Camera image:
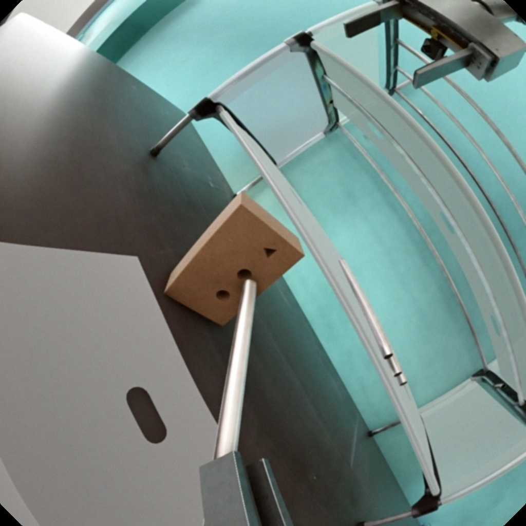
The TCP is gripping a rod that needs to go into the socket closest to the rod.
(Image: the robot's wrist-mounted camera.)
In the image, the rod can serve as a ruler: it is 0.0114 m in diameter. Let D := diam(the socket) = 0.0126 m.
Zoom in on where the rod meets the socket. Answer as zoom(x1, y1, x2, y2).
zoom(200, 230, 300, 330)
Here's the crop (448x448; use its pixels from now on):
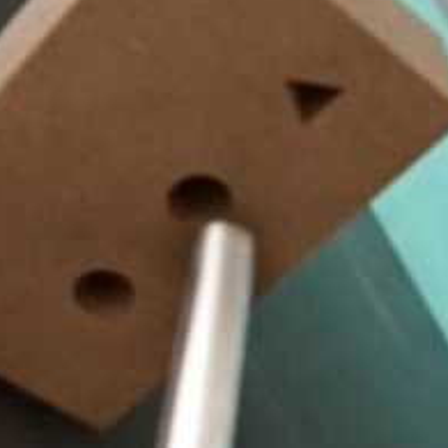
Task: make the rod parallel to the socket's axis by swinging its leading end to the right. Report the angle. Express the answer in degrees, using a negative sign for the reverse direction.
-7
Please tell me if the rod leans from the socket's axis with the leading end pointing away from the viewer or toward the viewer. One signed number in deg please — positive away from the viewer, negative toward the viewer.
0
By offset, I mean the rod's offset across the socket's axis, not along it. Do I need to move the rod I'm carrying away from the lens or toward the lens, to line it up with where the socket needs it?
I need to move it toward the lens.
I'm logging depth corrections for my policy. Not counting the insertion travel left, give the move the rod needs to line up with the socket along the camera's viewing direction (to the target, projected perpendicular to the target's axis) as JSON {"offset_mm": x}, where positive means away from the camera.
{"offset_mm": -7.7}
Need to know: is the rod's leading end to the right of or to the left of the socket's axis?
Right
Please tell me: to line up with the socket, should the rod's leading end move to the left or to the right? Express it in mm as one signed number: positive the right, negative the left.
-4.5
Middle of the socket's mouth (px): (200, 202)
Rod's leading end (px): (225, 246)
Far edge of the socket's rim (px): (200, 229)
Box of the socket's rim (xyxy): [166, 175, 234, 229]
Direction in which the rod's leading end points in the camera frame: [0.06, -0.58, 0.81]
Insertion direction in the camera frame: [-0.06, -0.57, 0.82]
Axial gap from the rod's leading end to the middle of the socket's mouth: 3.5 mm
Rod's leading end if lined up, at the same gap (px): (200, 214)
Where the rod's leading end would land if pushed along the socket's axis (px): (224, 234)
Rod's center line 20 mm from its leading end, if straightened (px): (228, 320)
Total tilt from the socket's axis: 7°
